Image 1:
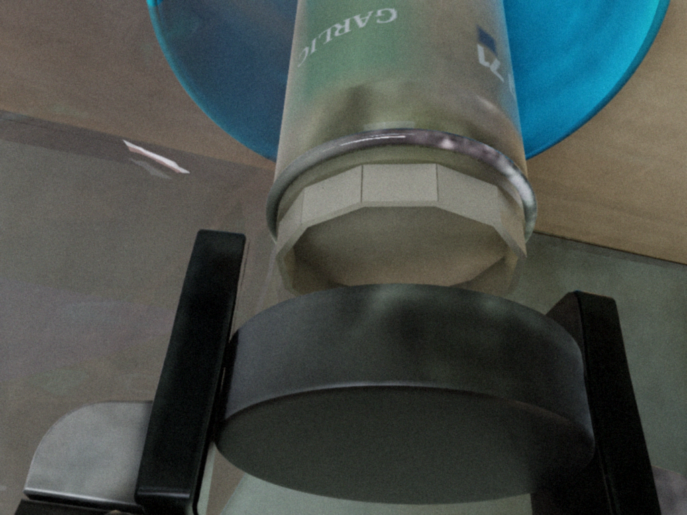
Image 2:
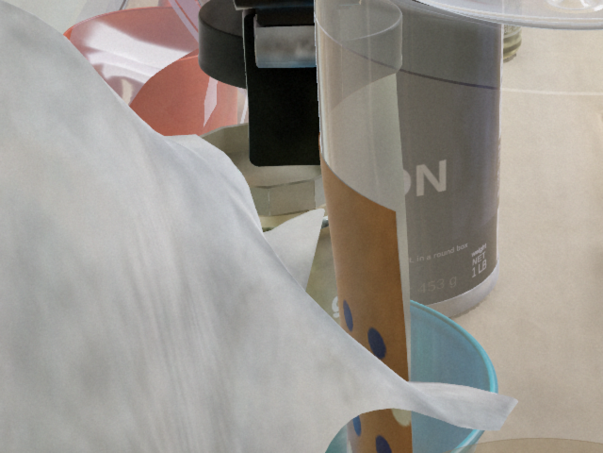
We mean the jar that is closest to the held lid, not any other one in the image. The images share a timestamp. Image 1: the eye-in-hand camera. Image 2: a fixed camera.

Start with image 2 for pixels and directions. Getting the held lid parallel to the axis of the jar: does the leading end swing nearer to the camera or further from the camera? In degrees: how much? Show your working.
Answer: If it were straight, the held lid would be seen about 70° from end-on
It's seen about 72° from end-on
Its rear end leans 72 - 70 = 2° further from the camera, so its leading end points nearer to the camera
Final answer: 2 degrees further
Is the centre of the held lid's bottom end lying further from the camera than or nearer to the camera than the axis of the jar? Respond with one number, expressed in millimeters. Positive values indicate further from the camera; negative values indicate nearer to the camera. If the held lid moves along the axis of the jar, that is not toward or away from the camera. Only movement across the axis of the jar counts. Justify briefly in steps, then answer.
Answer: Image 2: leading end at (300, 60), jar at (265, 152)
Image 1: leading end at (399, 374), jar at (398, 273)
Let g be the gap along the axis, d the offset away from image 2's camera, and s the offset to the right in image 2
s ≈ 9.5 mm
In image 2 it looks 22.1 mm out along the axis: 0.92 g + 0.39 d = 22.1
In image 1 it looks 0.0 mm across the axis (right is positive): -0.96 d + 0.29 s = 0.0
Solving: g = 22.8 mm, d = 2.9 mm
Final answer: 2.9
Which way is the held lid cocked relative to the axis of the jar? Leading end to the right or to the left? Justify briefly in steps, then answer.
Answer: Leading end at (300, 60)
10 mm back along its center line: (300, 21)
If it were straight, that would be at (298, 21)
The difference has a component of 1.8 px to the right
At about 4.12 px/mm, that's 1.8 / 4.12 = 0.4 mm
Its rear end leans asin(0.4 / 10) = 2° that way, so its leading end points to the left
Final answer: left
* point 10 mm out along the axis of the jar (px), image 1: (399, 324)
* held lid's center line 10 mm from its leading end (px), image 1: (399, 442)
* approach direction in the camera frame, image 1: [0.04, -0.85, 0.53]
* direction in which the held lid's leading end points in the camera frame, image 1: [0.05, -0.82, 0.57]
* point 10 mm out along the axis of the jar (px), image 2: (263, 115)
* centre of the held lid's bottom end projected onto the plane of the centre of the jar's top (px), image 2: (303, 146)
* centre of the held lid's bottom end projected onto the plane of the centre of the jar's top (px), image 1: (398, 243)
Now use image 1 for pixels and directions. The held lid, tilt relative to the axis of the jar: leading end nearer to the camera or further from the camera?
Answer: further
